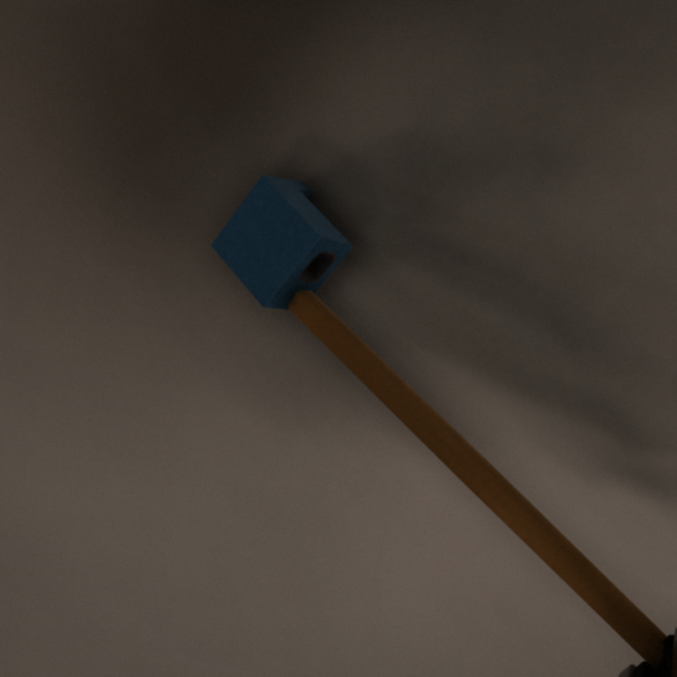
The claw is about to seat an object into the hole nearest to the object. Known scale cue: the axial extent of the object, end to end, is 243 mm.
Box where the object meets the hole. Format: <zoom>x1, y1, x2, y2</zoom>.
<zoom>210, 230, 370, 390</zoom>
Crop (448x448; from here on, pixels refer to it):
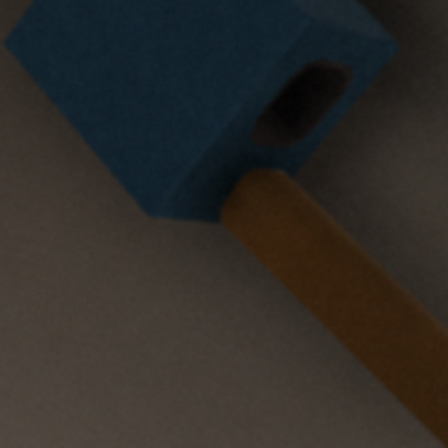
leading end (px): (247,192)

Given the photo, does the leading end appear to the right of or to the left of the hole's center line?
left

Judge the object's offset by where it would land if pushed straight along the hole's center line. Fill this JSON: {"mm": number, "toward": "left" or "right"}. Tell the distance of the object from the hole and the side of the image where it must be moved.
{"mm": 9, "toward": "right"}

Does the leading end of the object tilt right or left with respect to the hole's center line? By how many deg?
left, 4.0 degrees

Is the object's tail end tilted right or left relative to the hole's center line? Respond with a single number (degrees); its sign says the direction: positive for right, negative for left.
4.0
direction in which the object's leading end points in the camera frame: [-0.67, -0.66, 0.33]
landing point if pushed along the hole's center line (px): (238,182)
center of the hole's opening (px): (302,104)
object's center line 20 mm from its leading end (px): (392,335)
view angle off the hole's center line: 64.0 degrees
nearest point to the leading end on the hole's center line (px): (311,114)
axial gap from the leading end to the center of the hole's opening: 1 mm
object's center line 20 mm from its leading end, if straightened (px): (380,345)
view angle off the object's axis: 65.5 degrees

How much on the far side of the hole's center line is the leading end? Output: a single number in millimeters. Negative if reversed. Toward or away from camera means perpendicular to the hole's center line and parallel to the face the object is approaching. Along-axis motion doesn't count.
3

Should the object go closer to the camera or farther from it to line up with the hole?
Closer
